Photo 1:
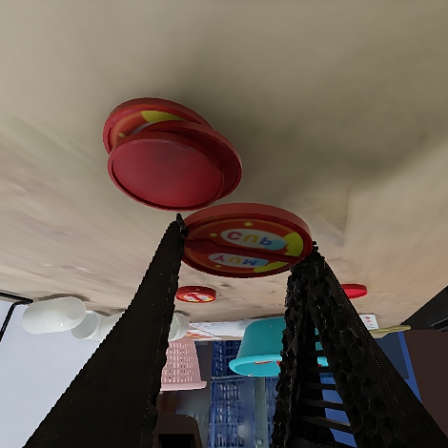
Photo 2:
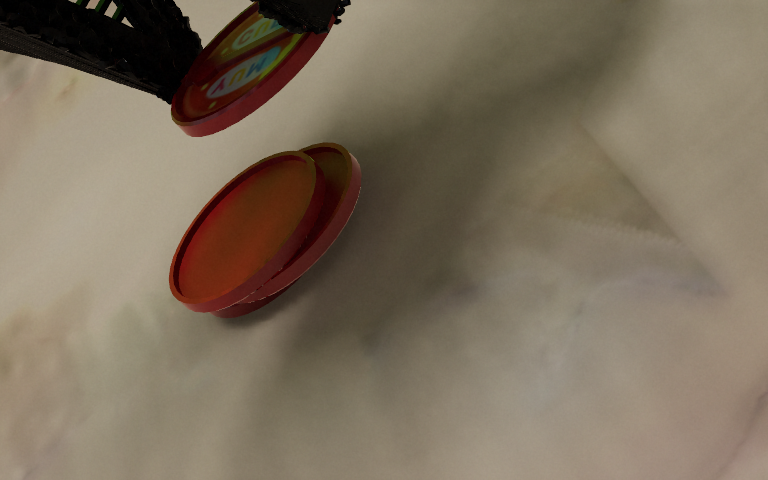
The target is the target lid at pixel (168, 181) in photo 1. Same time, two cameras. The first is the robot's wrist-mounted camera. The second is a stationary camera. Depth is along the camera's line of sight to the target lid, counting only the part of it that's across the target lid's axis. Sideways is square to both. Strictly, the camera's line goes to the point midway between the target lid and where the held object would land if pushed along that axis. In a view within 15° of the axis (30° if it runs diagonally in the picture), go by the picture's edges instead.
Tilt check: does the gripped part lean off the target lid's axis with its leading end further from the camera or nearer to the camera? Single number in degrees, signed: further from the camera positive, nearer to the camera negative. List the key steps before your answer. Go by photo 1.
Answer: Leading end at (243, 243)
10 mm back along its center line: (243, 268)
If it were straight, that would be at (242, 268)
The difference has a component of 0.6 px nearer to the camera
At about 1.08 px/mm, that's 0.6 / 1.08 = 0.6 mm
Its back end leans asin(0.6 / 10) = 3° that way, so its leading end points further from the camera
Final answer: 3

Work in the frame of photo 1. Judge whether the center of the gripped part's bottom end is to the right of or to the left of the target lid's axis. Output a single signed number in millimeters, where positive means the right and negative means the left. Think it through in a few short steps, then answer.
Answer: Leading end at (243, 243), target lid at (168, 181)
Gap along the axis ≈ 32.5 mm
Pushed straight on, it lands at (243, 175)
Its miss has a component of 74.5 px to the right
Scale that way ≈ 2.3 px/mm
Offset = 74.5 / 2.3 = 32.4 mm
Final answer: 32.4

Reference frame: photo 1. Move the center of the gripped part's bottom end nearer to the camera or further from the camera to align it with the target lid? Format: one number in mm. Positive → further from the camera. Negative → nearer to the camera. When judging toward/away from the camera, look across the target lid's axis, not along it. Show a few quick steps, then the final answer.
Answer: Photo 1: leading end at (243, 243), target lid at (168, 181)
Photo 2: leading end at (258, 60), target lid at (241, 225)
Let g be the gap along the axis, d the offset away from photo 1's camera, and s the offset to the right in photo 1
s ≈ 32.4 mm
In photo 1 it looks 16.5 mm out along the axis: 0.8 g + 0.59 d - 0.1 s = 16.5
In photo 2 it looks 23.9 mm out along the axis: 0.9 g - 0.34 d - 0.28 s = 23.9
Solving: g = 32.6 mm, d = -10.7 mm
Final answer: 10.7
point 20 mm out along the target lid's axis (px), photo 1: (161, 220)
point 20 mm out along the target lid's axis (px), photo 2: (188, 176)
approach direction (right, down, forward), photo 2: [0.62, 0.61, 0.50]
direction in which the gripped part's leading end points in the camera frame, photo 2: [0.61, 0.65, 0.45]
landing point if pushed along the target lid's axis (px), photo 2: (343, 146)
